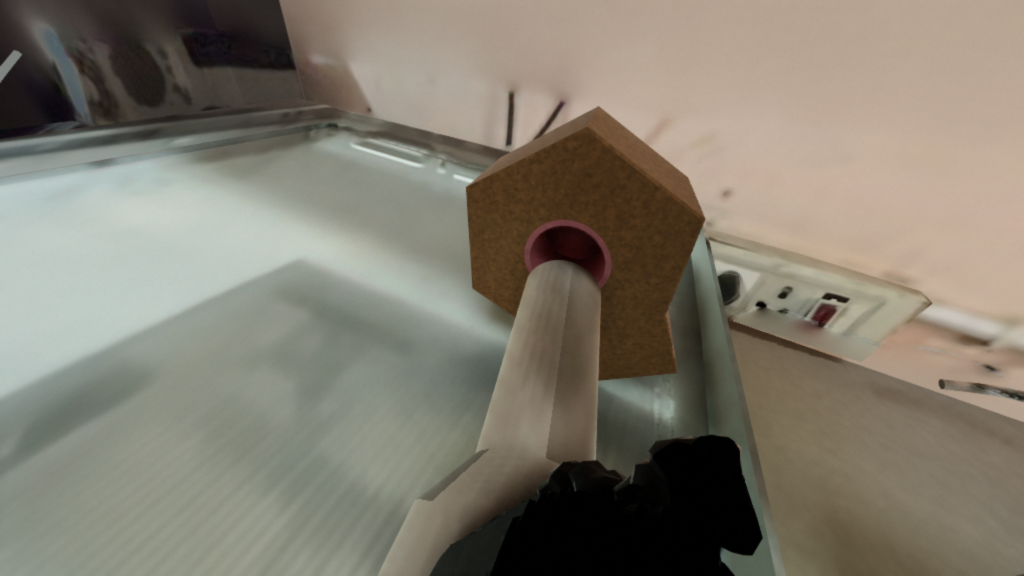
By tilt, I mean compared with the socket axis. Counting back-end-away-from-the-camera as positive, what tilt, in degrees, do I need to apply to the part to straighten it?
2 degrees

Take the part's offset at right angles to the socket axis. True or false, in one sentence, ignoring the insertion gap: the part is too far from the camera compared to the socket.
False, it is not too far from the camera.

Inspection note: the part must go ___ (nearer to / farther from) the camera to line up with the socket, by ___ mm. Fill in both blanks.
Farther from, 2 mm

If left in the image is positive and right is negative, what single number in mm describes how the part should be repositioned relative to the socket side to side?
+1 mm

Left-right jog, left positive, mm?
1 mm

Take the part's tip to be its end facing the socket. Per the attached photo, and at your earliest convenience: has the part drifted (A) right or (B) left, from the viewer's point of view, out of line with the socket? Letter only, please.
A
